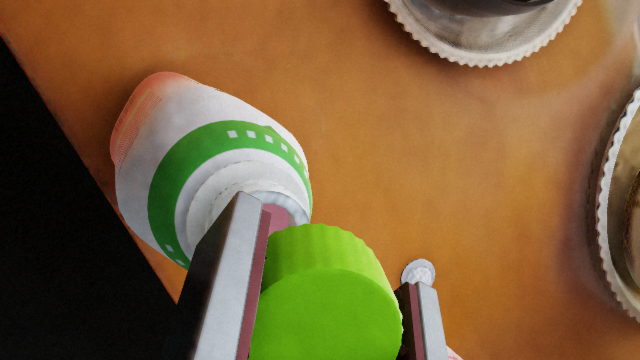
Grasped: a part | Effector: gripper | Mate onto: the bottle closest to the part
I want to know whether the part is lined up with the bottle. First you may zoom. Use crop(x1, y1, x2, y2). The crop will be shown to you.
crop(160, 60, 460, 360)
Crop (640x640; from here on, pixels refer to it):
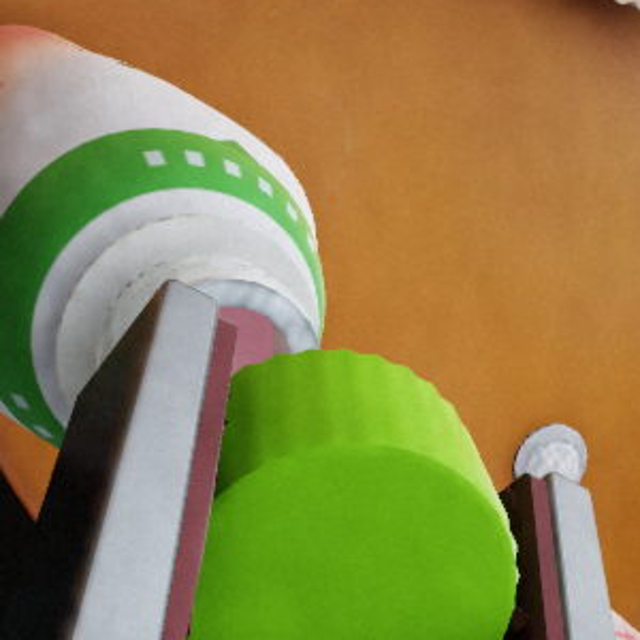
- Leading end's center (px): (315, 500)
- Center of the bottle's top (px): (222, 382)
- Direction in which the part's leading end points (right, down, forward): [-0.16, -0.35, 0.92]
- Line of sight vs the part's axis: 32°
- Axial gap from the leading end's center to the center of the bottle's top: 33.4 mm
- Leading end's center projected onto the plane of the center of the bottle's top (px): (222, 389)
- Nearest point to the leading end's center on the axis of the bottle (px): (315, 492)
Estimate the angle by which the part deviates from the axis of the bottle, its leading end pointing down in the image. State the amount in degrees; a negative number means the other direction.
-7
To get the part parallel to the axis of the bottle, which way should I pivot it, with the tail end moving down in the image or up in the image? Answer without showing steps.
Up
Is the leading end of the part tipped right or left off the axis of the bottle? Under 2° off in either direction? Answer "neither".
Right
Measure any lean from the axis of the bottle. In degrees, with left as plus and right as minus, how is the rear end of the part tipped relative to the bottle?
+11°
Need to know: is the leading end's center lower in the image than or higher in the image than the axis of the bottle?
Lower
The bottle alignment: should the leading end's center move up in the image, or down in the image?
Up
